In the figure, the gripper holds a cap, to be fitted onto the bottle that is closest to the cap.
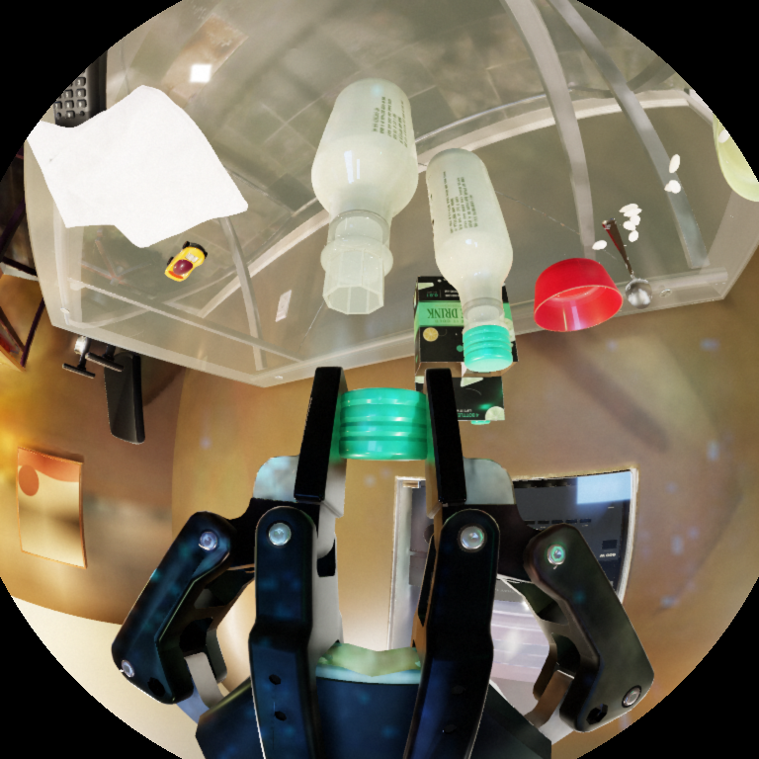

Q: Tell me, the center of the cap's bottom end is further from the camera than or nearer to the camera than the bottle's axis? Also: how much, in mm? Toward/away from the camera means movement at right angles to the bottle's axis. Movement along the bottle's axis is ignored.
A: 1 mm nearer

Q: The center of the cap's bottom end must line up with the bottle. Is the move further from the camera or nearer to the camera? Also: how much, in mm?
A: 1 mm further

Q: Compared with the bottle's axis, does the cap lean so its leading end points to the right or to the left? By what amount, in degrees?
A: 0°
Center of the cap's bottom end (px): [384, 397]
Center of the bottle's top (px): [353, 300]
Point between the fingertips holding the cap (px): [384, 387]
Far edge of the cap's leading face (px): [382, 405]
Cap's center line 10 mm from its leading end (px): [384, 432]

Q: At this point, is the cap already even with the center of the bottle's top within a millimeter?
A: No
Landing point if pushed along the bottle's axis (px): [386, 299]
